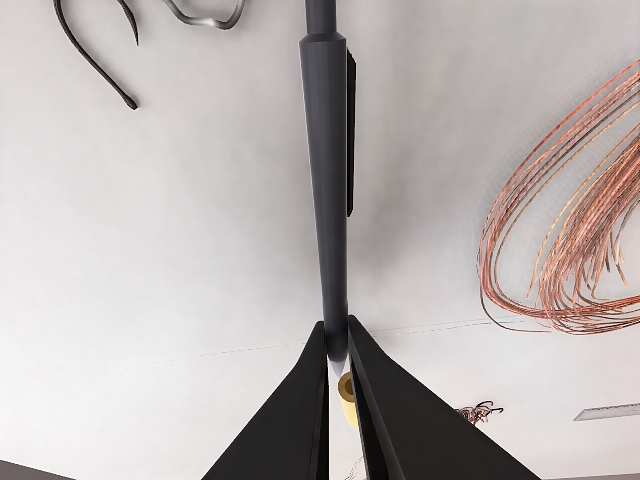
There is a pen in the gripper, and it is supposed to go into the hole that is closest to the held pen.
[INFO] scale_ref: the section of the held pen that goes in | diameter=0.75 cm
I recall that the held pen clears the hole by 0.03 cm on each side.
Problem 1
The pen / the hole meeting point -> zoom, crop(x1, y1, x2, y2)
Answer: crop(280, 320, 380, 420)
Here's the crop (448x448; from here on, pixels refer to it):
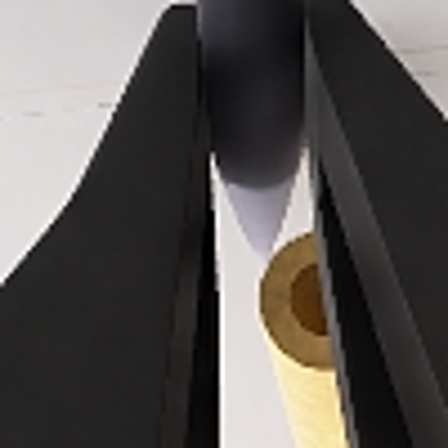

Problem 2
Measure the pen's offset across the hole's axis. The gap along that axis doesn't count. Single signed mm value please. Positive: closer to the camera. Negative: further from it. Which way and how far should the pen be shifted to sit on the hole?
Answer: -0.8

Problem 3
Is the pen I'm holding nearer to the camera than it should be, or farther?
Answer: It's nearer than it should be.

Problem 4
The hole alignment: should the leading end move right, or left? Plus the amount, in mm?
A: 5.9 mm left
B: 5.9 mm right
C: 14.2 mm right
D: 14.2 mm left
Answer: B

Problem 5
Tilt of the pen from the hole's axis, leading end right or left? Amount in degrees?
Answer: 6 degrees left

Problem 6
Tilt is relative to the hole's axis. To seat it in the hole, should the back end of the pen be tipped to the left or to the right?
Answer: left
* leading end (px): (262, 262)
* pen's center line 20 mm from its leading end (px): (259, 170)
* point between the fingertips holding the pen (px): (250, 43)
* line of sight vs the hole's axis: 21 degrees
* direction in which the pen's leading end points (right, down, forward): [0.06, 0.77, 0.64]
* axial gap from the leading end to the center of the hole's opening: 14.8 mm
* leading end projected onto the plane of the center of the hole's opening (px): (276, 316)
